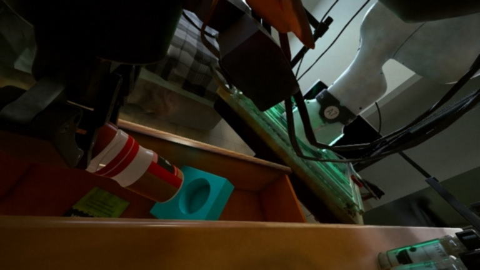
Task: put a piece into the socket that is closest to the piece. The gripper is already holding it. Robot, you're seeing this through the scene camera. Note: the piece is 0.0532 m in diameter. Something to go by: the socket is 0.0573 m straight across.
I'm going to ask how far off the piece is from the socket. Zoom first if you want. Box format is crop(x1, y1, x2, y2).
crop(60, 80, 250, 270)
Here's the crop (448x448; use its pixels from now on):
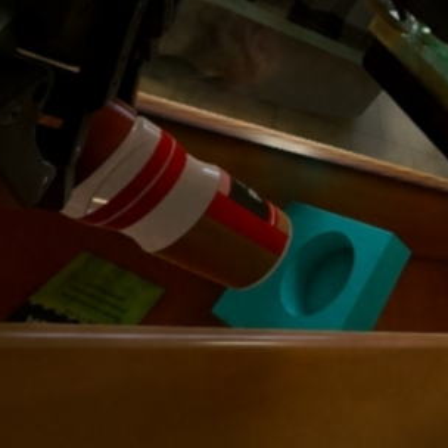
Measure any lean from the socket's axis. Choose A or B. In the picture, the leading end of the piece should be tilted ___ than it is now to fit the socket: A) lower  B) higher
A
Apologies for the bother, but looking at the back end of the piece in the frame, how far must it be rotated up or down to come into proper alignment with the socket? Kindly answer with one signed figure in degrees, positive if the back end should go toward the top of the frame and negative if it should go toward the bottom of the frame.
+3°
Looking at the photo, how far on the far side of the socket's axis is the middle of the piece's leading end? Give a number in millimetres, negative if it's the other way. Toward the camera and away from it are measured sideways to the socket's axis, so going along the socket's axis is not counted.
+27
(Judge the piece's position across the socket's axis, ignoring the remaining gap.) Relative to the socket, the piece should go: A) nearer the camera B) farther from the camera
A
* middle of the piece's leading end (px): [260, 249]
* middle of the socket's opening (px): [316, 270]
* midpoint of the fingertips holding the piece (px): [73, 151]
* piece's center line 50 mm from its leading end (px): [197, 214]
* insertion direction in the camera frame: [0.41, 0.66, 0.63]
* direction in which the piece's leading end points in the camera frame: [0.42, 0.61, 0.67]
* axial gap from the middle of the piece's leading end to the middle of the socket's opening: 27 mm
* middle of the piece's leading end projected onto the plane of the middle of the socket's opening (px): [287, 267]
